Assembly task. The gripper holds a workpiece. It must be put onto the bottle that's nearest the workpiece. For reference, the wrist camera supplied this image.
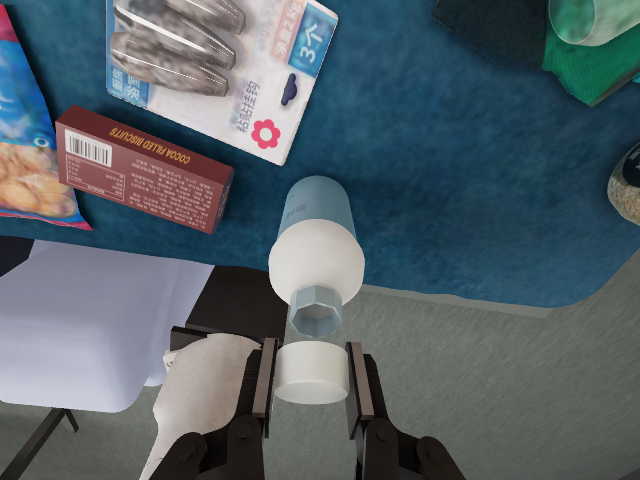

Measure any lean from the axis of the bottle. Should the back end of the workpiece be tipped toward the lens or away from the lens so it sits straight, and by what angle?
Toward the lens, 14°

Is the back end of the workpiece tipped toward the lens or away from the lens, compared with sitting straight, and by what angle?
Away from the lens, 14°

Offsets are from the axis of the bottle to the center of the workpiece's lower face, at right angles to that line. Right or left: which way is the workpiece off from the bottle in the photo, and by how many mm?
Left, 2 mm

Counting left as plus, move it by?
-2 mm

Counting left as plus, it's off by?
2 mm

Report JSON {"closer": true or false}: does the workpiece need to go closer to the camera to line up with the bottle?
{"closer": true}

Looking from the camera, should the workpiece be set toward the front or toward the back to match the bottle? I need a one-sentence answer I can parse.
It should be set toward the front.
